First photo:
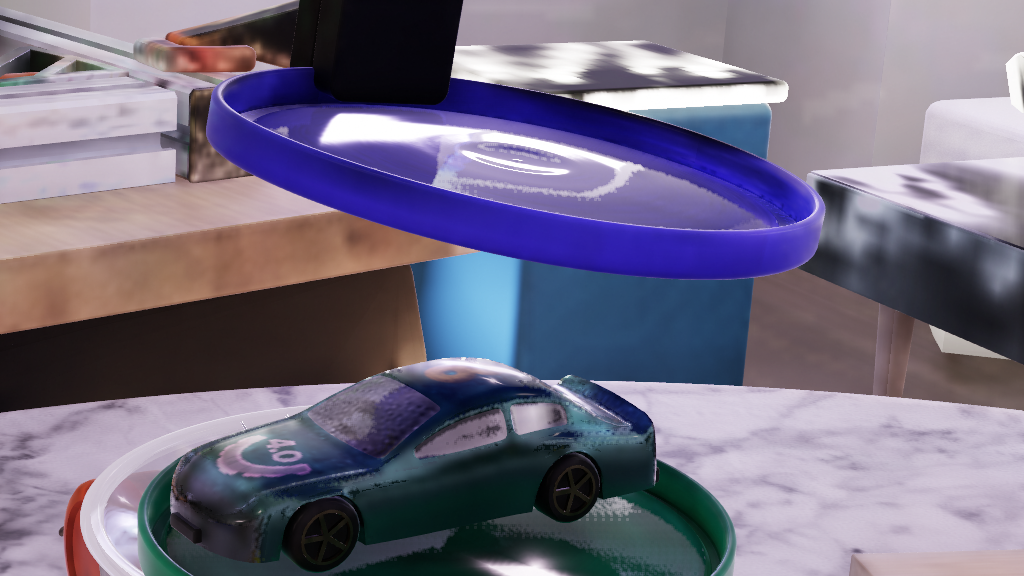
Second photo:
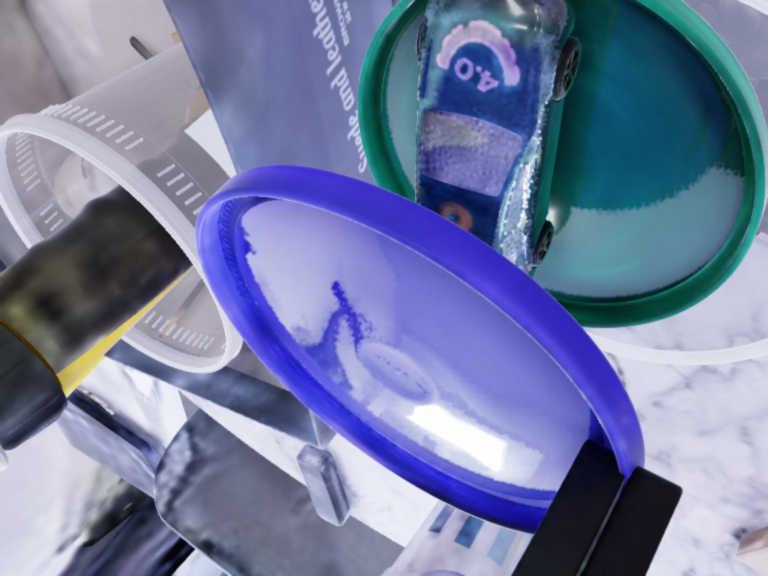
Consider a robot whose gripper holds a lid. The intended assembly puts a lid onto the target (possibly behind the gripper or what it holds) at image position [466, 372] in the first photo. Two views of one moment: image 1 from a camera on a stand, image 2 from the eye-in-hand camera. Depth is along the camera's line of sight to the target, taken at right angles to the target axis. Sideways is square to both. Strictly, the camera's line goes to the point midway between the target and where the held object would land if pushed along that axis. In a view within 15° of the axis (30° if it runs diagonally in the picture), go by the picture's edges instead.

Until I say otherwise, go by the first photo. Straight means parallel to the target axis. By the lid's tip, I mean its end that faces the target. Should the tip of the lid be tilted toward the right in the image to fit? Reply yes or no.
yes

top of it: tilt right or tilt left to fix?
left

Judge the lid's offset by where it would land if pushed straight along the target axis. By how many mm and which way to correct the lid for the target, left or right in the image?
5 mm left

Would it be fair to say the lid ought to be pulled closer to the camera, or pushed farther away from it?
pulled

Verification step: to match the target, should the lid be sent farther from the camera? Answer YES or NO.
NO
